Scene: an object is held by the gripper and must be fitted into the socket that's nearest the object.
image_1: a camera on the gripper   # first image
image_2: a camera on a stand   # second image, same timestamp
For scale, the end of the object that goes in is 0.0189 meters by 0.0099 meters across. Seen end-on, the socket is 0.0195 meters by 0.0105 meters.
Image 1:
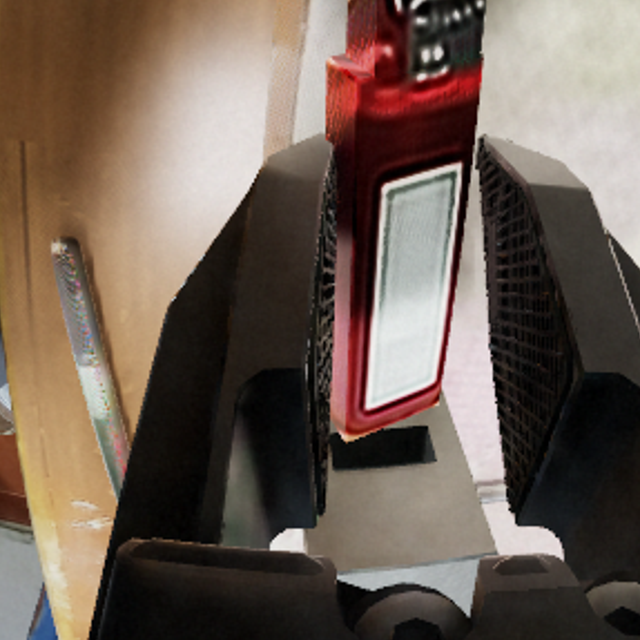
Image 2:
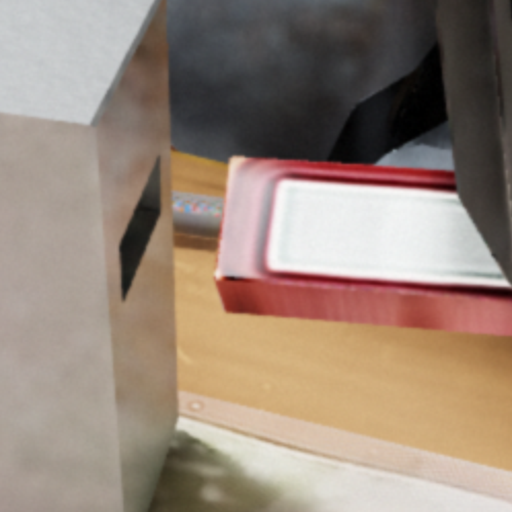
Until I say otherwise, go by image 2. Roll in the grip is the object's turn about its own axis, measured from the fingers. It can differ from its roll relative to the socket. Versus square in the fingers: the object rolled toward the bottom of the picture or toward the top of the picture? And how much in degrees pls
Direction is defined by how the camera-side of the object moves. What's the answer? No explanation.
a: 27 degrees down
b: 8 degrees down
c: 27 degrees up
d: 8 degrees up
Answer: a

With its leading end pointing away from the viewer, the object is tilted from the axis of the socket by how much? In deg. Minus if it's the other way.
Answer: 4

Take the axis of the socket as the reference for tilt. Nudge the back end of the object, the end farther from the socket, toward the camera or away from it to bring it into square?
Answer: Away from it

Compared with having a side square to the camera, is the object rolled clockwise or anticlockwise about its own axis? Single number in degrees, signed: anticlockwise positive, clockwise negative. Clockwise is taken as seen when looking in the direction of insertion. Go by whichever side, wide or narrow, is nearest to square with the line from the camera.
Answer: -30

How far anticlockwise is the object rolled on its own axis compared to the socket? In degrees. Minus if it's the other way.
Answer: 19

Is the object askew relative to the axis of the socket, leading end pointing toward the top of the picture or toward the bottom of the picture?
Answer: down

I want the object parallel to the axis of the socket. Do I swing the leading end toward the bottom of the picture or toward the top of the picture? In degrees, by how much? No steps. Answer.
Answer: up, 5 degrees
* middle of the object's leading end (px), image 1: [381, 409]
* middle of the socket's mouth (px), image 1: [382, 448]
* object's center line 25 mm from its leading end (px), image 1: [387, 305]
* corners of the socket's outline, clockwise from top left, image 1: [328, 433], [427, 424], [438, 462], [333, 472]
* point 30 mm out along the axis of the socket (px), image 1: [388, 322]
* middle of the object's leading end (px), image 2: [221, 233]
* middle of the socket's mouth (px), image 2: [141, 227]
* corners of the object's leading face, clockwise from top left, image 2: [227, 154], [239, 193], [215, 313], [201, 277]
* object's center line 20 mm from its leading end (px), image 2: [370, 243]
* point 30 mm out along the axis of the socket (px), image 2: [362, 259]
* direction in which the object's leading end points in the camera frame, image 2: [-0.99, -0.06, 0.14]
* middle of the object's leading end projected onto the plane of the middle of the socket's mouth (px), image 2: [142, 221]
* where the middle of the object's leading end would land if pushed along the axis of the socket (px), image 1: [379, 450]

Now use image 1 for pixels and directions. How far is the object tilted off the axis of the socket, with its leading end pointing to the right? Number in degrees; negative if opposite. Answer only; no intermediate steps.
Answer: -1
